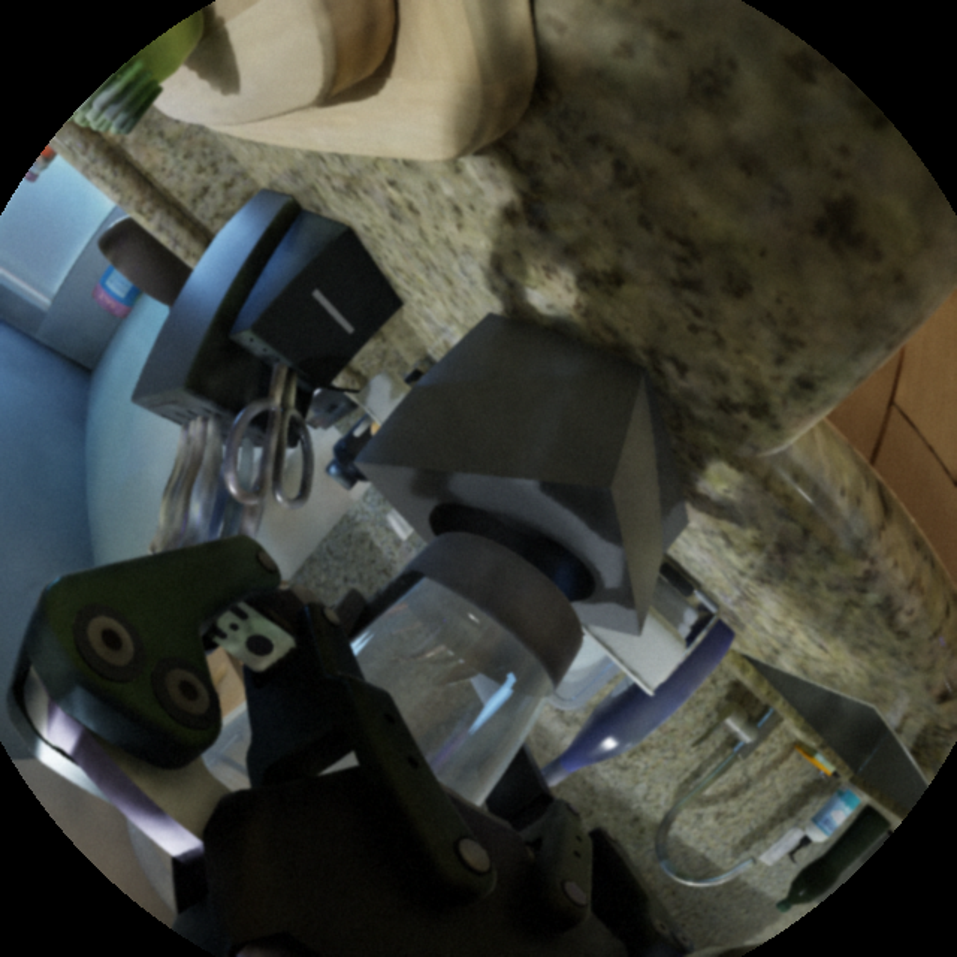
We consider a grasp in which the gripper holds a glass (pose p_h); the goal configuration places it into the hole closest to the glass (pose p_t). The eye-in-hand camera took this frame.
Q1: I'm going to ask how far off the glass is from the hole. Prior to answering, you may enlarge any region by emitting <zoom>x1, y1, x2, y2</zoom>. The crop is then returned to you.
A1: <zoom>370, 430, 800, 860</zoom>
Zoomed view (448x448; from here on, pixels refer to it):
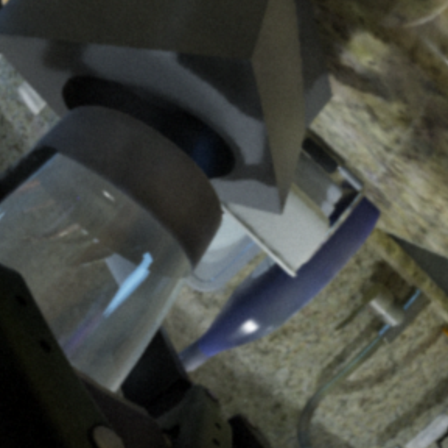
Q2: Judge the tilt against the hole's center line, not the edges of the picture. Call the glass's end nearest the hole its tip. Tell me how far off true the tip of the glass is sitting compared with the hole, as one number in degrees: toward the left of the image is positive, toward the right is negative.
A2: -12°
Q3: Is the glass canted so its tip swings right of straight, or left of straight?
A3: Right
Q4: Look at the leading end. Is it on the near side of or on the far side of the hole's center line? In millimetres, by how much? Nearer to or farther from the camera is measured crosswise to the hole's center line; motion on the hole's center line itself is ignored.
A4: near side, 6 mm
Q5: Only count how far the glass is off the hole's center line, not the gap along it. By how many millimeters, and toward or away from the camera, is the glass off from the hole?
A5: 6 mm toward the camera.
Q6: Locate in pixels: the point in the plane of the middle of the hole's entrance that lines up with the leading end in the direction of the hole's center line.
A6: (159,136)
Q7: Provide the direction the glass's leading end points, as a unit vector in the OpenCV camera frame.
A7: [0.60, -0.58, 0.55]
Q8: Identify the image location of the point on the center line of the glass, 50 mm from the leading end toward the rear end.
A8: (59,271)
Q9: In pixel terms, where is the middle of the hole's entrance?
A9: (145,135)
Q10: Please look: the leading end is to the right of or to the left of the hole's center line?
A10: right
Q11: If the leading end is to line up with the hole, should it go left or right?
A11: left
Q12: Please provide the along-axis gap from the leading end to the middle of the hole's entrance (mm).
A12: 17 mm
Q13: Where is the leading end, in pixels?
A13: (142,172)
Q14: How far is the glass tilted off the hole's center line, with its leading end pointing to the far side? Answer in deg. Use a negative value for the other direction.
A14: 9
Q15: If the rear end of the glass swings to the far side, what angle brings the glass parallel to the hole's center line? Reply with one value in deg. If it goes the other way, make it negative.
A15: 9
